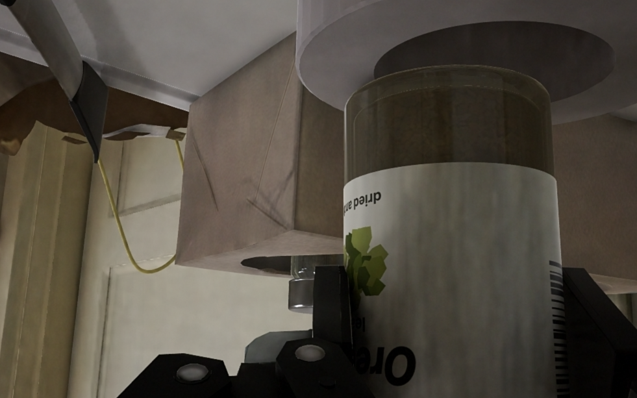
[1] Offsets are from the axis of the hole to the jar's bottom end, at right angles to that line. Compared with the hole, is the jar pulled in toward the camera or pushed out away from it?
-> Pushed out
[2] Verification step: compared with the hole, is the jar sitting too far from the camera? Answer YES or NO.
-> YES
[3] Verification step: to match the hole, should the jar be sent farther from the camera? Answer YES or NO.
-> NO
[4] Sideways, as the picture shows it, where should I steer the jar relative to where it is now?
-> Further right
